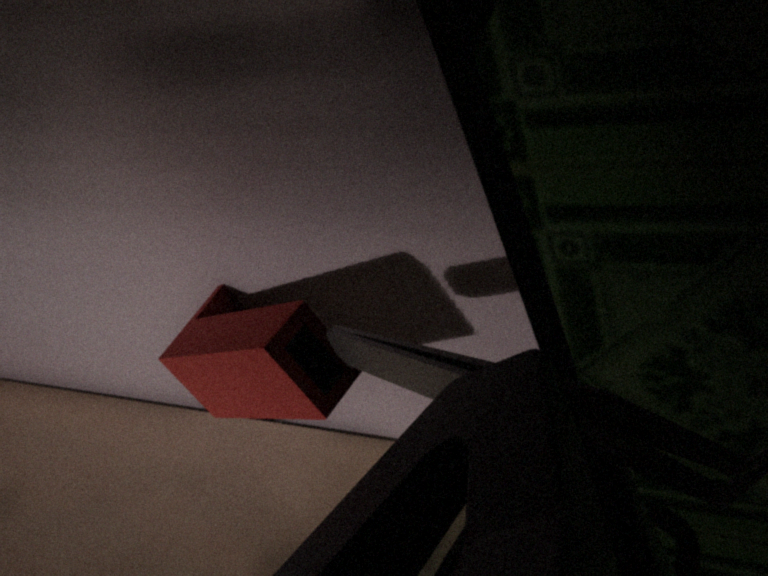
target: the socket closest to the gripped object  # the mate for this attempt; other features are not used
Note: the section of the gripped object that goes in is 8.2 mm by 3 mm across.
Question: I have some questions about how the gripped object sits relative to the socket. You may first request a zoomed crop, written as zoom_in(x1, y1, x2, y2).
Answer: zoom_in(260, 240, 460, 440)
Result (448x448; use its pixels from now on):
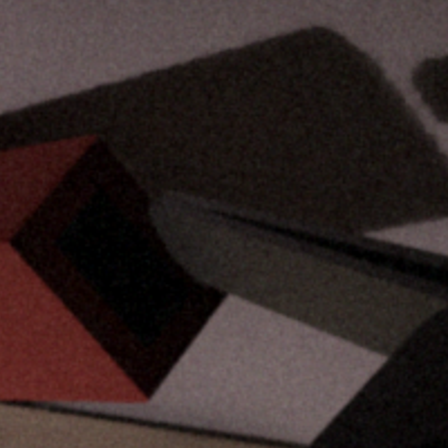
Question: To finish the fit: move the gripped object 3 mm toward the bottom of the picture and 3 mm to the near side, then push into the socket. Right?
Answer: Not yet. Tilt the gripped object's rear end 10° toward the top of the picture and 13° to the far side, pivoting on its leading end. Twist it 9° counterclockwise, as seen from its rear end. Then make that move, and slide it straight in.
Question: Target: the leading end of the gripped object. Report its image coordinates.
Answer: (171, 231)
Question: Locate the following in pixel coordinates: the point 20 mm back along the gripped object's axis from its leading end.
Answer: (271, 265)
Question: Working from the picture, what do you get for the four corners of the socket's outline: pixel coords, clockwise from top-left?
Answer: (104, 200), (180, 288), (143, 336), (65, 247)
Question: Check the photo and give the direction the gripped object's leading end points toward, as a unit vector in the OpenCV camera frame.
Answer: [-0.44, -0.07, 0.90]
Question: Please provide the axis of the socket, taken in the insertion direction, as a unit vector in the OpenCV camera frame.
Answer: [-0.62, 0.11, 0.77]
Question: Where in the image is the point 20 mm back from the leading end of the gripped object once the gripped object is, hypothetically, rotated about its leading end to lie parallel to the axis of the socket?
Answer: (319, 216)
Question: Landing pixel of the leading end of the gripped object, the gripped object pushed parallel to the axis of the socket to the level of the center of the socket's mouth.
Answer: (149, 233)
